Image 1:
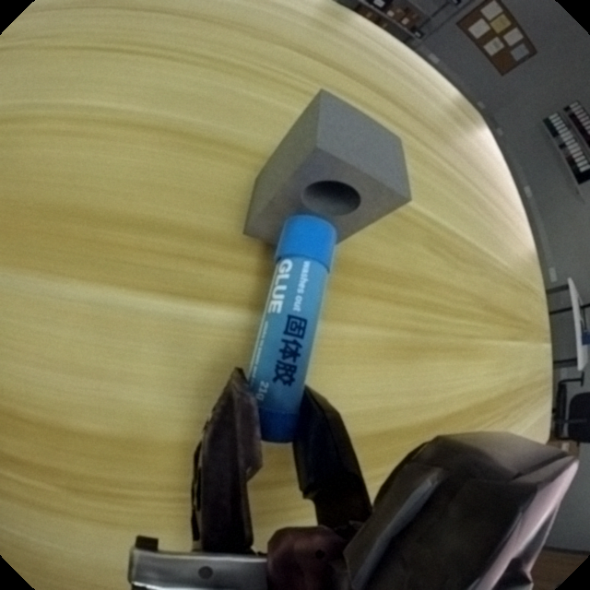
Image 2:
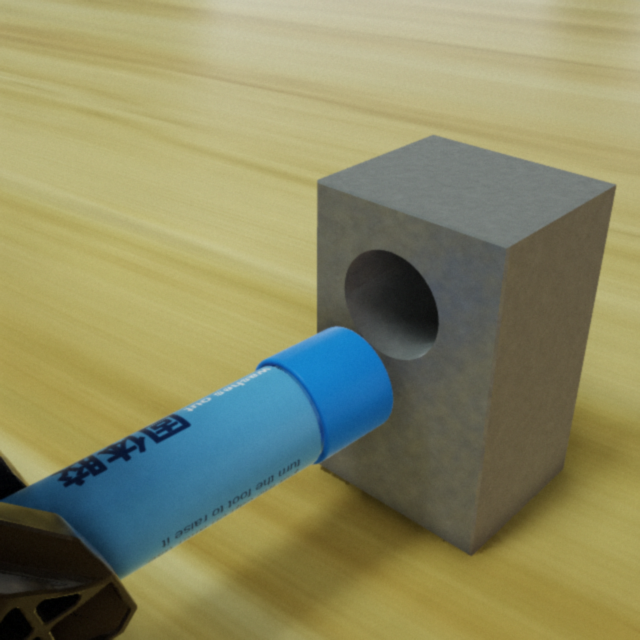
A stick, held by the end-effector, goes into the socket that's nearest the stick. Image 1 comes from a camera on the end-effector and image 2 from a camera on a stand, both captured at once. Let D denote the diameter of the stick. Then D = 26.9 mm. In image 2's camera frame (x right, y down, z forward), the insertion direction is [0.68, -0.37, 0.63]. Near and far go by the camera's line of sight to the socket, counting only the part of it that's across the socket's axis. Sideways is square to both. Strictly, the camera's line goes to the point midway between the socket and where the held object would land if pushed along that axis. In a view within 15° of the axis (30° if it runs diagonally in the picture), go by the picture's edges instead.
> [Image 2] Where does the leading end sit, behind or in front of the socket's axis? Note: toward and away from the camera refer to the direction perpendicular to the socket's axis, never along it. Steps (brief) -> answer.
Image 2: leading end at (355, 375), socket at (389, 305)
Image 1: leading end at (310, 230), socket at (331, 199)
Let g be the gap along the axis, d the offset away from image 2's camera, and s the offset downward in image 2
s ≈ 10.1 mm
In image 2 it looks 15.5 mm out along the axis: 0.72 g + 0.69 d - 0.02 s = 15.5
In image 1 it looks -9.4 mm across the axis (right is positive): -0.98 d + 0.2 s = -9.4
Solving: g = 10.6 mm, d = 11.7 mm
=> behind
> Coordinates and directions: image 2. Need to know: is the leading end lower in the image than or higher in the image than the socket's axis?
lower
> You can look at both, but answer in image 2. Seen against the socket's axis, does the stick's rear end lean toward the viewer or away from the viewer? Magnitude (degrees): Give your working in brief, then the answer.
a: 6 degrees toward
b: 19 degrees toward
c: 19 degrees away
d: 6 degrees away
If it were straight, the stick would be seen about 51° from end-on
It's seen about 57° from end-on
Its rear end leans 57 - 51 = 6° away from the viewer, so its leading end points toward the viewer
=> d
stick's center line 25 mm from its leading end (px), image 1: (300, 275)
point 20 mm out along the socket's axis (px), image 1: (329, 235)
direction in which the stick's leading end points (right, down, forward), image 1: [0.22, -0.93, 0.29]
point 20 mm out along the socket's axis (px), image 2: (333, 337)
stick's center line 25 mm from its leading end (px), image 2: (273, 421)
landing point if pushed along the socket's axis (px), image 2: (383, 358)
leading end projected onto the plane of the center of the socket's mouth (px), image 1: (312, 213)
